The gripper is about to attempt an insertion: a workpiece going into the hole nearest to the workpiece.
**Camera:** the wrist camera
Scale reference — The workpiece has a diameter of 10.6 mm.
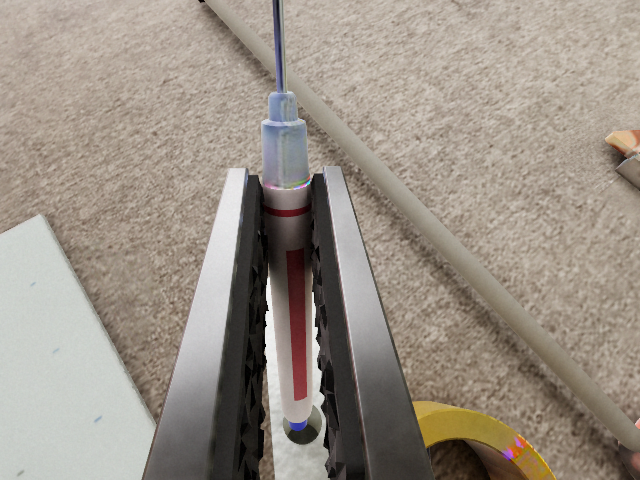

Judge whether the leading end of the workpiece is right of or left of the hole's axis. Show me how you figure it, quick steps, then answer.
Leading end at x=298, y=422, hole at x=302, y=422
Gap along the axis ≈ 1.1 mm
Pushed straight in, it lands at x=298, y=423
Its miss has a component of 4.5 px left
Scale that way ≈ 2.79 px/mm
Offset = 4.5 / 2.79 = 1.6 mm
Answer: left
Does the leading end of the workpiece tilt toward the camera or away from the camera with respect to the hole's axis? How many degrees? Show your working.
If it were straight, the workpiece would be seen about 16° from end-on
It's seen about 29° from end-on
Its tail end leans 29 - 16 = 13° away from the camera, so its leading end points toward the camera
Answer: 13 deg toward
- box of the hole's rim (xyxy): [282, 401, 322, 444]
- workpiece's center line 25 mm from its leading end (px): x=295, y=378
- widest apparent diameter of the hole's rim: 43 px
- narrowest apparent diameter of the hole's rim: 39 px
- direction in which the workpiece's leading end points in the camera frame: [-0.01, 0.86, 0.51]
